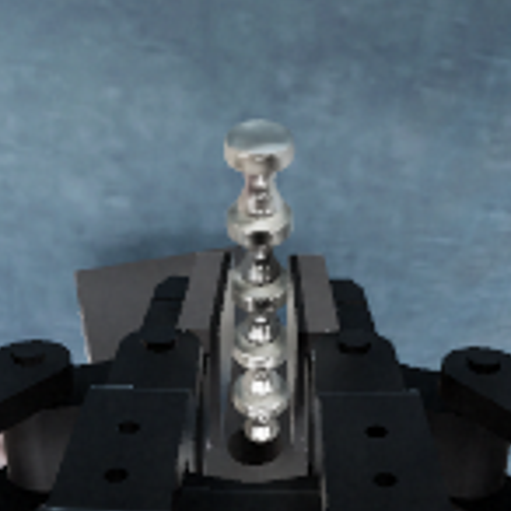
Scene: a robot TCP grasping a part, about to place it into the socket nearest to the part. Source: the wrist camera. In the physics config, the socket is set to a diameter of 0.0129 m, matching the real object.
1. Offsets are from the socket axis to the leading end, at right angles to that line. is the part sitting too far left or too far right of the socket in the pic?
too far right
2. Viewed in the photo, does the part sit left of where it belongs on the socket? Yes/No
No
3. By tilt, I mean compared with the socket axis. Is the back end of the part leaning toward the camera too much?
Yes
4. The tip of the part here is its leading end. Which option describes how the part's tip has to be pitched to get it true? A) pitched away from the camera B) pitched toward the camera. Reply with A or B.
B
